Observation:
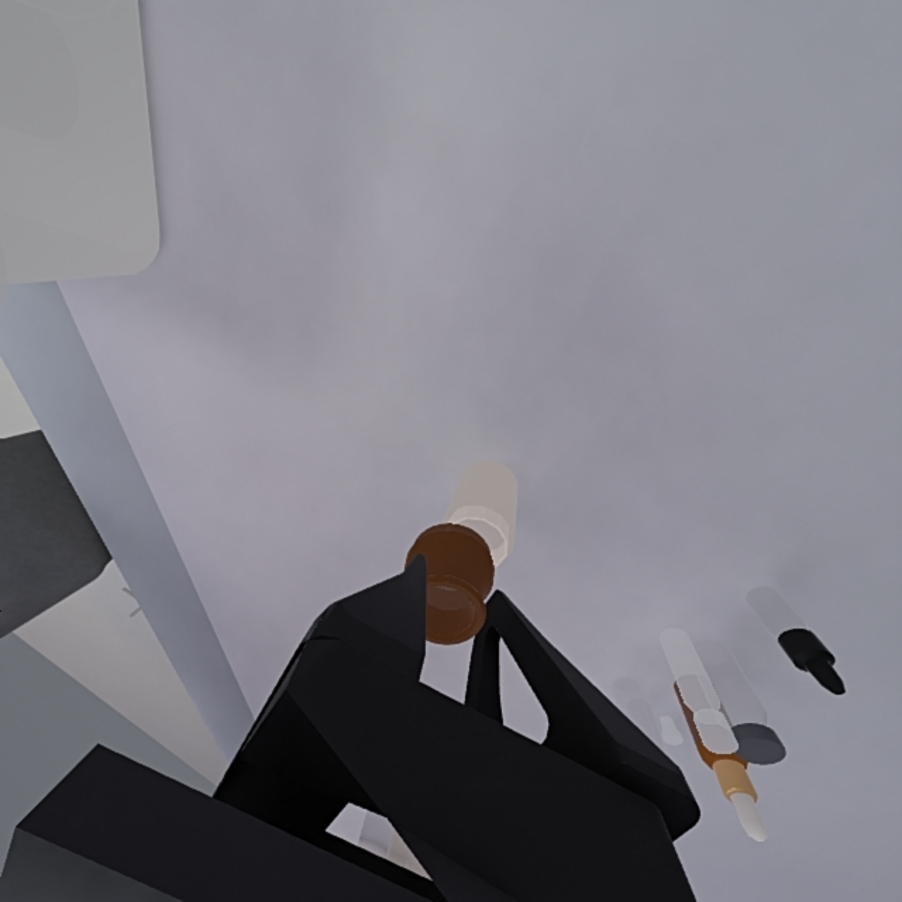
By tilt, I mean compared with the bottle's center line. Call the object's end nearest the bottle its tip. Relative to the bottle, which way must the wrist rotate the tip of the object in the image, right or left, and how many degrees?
Right, 6 degrees

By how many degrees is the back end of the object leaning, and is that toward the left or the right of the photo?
6°, toward the right.

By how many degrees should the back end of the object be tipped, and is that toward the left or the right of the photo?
6°, toward the left.

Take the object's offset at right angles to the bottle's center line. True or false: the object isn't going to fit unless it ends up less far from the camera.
False

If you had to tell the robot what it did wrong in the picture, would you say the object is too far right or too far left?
I'd say it's too far left.

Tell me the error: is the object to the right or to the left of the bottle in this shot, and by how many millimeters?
To the left, 10 millimeters

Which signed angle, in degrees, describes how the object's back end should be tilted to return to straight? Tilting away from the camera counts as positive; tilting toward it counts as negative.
+5°
